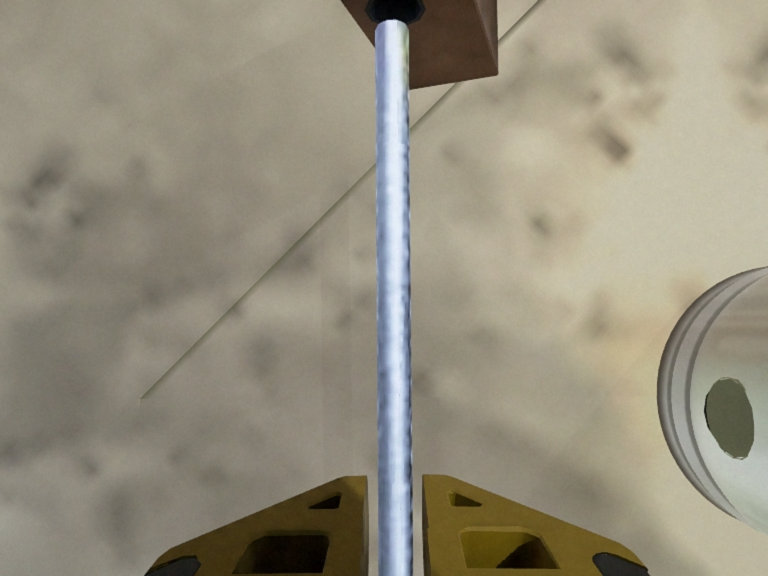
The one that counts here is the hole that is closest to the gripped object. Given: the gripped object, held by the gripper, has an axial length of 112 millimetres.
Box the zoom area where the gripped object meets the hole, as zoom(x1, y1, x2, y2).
zoom(300, 0, 510, 210)
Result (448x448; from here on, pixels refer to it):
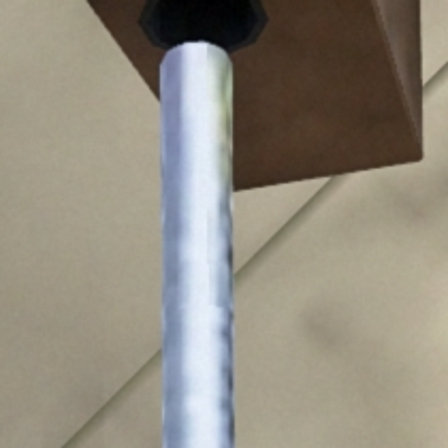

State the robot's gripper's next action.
Move the gripped object 1.5 mm toward the camera. Then slide it straight in.
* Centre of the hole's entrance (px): (203, 21)
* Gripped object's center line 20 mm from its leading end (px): (197, 286)
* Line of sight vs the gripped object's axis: 61°
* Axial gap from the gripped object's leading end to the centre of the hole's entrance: 2.4 mm
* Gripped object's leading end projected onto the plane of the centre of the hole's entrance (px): (195, 32)
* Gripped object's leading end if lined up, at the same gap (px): (203, 47)
